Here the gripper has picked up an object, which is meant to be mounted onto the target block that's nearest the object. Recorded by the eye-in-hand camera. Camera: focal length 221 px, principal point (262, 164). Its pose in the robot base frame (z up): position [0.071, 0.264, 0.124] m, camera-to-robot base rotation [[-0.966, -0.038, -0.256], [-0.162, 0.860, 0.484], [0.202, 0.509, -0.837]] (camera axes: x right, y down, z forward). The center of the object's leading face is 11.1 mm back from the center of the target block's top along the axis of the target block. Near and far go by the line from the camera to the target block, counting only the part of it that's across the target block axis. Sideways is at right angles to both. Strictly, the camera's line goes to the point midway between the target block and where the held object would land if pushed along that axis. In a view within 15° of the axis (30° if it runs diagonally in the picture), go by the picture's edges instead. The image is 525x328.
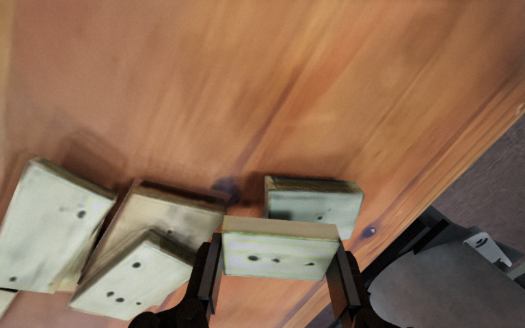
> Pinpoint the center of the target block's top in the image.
(314, 218)
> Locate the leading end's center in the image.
(275, 242)
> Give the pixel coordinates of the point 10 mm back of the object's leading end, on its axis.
(276, 257)
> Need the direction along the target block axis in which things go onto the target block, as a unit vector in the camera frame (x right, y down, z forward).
[-0.20, -0.51, 0.84]
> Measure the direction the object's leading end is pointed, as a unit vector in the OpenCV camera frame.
[0.03, -0.61, 0.80]
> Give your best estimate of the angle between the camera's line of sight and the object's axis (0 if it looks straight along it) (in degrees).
57
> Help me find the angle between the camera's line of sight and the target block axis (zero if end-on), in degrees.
51
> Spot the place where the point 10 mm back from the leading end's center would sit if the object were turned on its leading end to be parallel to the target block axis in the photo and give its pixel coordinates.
(280, 256)
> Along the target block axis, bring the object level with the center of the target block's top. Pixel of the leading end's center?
(271, 229)
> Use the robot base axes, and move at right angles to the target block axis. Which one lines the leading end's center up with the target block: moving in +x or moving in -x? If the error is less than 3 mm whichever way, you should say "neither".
-x
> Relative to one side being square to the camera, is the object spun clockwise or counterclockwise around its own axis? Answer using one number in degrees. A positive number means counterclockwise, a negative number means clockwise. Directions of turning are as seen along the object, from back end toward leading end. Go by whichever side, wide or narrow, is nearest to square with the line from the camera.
-7
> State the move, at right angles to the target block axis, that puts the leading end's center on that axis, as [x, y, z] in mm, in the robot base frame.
[-29.3, -9.3, 0.0]
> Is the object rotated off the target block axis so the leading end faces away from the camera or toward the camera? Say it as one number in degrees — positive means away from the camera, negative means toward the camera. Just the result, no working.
-1
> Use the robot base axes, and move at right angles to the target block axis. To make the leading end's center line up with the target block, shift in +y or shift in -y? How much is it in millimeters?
9.3 mm -y
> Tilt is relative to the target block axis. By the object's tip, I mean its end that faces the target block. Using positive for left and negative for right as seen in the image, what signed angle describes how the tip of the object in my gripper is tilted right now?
-15°
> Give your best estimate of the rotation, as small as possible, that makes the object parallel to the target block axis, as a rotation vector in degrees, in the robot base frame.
[8, -12, 0]
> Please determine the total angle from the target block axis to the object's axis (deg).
15
